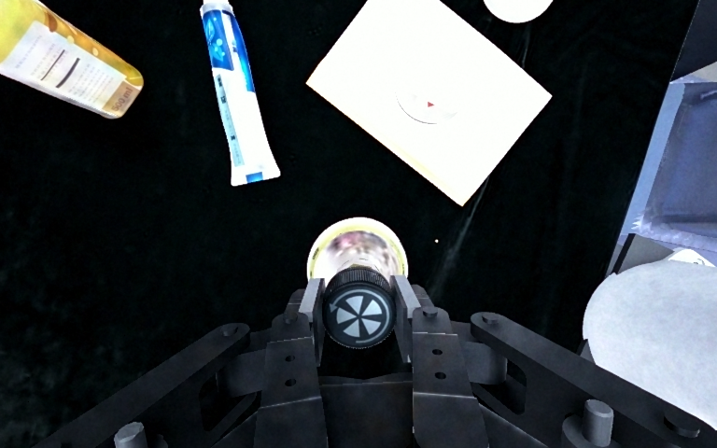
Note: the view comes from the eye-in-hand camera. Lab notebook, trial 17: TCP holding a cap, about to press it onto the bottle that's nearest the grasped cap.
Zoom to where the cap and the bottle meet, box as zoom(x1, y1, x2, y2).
zoom(300, 230, 410, 340)
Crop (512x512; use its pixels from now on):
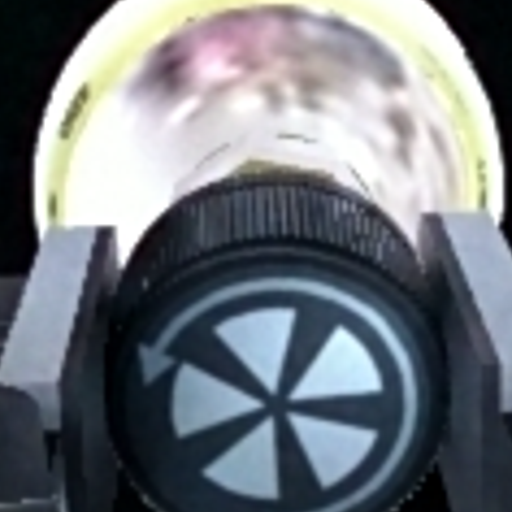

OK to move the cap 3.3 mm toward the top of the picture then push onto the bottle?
No. Tilt the cap's rear end 14 degrees toward the top of the picture, pivoting on its leading end. Then make that move, and slide it straight on.

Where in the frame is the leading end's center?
(273, 319)

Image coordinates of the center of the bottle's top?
(274, 263)

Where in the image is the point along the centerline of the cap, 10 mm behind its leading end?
(275, 370)

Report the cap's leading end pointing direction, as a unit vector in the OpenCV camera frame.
[-0.02, -0.25, 0.97]

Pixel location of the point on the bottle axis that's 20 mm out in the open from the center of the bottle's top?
(276, 305)

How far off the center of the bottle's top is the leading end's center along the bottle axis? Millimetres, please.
Hard to tell from nearly end-on: about 6 to 24 mm. A look from the side would settle it.

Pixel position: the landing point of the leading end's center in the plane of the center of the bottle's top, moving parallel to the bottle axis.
(271, 294)
